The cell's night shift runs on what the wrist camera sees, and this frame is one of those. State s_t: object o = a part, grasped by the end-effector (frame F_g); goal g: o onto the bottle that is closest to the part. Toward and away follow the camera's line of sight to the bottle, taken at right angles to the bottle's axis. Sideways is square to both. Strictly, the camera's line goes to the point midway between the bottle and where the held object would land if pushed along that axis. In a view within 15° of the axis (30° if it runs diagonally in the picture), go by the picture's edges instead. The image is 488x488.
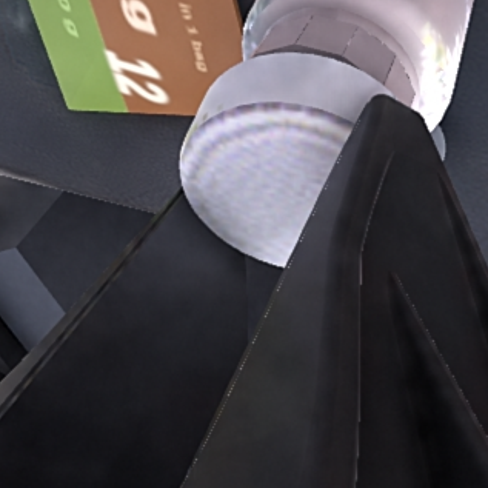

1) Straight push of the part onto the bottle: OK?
No. Swing the part's back end 9° left, pivoting on its leading end. Then slide it straight on.

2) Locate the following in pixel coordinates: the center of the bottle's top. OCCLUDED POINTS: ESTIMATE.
(313, 124)

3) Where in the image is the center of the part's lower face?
(308, 134)

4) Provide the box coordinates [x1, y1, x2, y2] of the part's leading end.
[202, 47, 418, 211]

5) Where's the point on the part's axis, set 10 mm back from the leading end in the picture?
(297, 179)

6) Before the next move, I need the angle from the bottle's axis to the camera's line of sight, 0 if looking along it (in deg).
43°

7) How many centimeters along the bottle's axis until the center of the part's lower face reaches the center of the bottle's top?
0.31 cm

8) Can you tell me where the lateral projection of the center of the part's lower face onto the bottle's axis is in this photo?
(307, 135)

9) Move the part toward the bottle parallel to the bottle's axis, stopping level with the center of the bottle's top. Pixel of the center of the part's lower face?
(314, 122)
